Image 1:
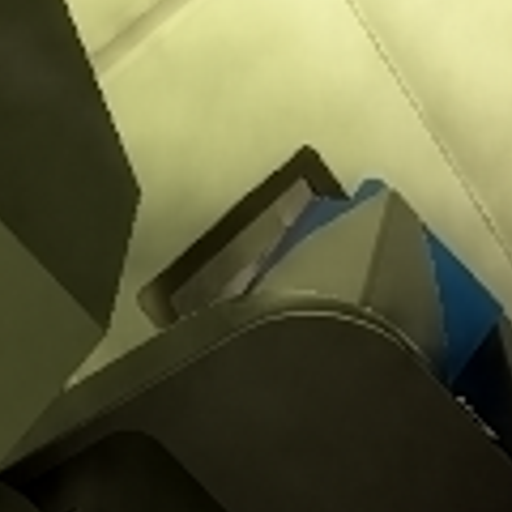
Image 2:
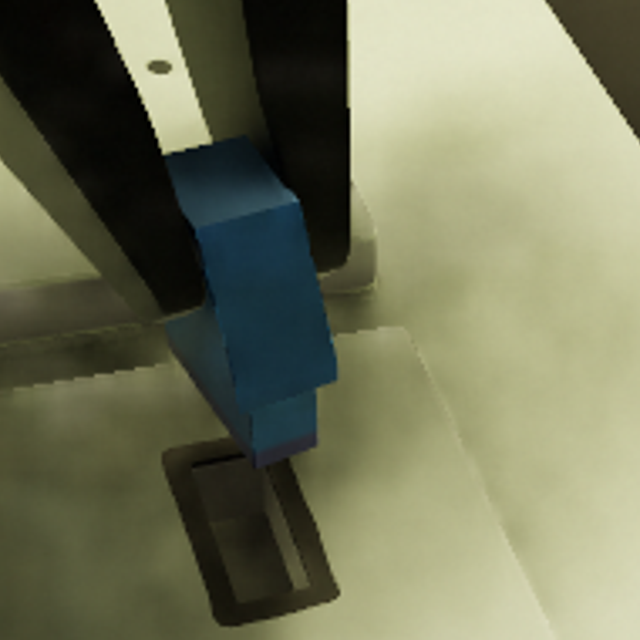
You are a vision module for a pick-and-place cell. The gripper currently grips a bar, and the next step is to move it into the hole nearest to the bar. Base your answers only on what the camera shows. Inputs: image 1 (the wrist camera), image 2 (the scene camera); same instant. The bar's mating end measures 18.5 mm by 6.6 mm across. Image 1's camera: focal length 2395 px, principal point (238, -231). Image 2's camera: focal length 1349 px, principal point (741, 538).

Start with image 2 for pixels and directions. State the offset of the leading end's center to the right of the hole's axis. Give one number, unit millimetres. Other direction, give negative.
0
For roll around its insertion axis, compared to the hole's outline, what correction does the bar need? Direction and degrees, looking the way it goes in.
Clockwise 12°
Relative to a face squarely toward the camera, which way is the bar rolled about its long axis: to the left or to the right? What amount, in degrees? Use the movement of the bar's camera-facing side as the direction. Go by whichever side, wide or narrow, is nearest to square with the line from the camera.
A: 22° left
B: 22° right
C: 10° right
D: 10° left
B
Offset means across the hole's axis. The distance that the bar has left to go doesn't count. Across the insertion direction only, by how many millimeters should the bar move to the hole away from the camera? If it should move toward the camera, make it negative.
-6 mm
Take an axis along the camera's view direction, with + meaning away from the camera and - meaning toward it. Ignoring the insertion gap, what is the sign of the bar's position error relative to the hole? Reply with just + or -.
+
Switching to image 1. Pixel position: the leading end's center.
(278, 298)
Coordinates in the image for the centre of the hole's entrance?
(257, 265)
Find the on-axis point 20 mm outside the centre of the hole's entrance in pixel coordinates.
(368, 276)
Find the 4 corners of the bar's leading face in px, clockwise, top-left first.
(312, 196), (356, 243), (243, 402), (196, 355)
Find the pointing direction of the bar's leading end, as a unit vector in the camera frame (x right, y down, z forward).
[-0.50, 0.12, 0.86]
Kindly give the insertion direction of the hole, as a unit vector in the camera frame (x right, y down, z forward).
[-0.50, 0.12, 0.86]
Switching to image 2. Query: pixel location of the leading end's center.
(242, 395)
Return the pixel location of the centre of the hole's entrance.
(249, 523)
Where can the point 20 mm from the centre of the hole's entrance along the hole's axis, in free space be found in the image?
(236, 387)
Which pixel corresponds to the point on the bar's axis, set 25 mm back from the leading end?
(222, 189)
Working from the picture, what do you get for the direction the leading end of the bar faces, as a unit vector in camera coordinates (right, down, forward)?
[-0.21, 0.62, 0.76]
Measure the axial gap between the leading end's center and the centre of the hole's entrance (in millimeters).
13 mm
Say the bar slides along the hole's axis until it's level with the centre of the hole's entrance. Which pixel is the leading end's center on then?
(250, 480)
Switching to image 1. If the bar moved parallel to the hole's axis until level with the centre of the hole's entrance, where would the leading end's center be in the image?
(209, 289)
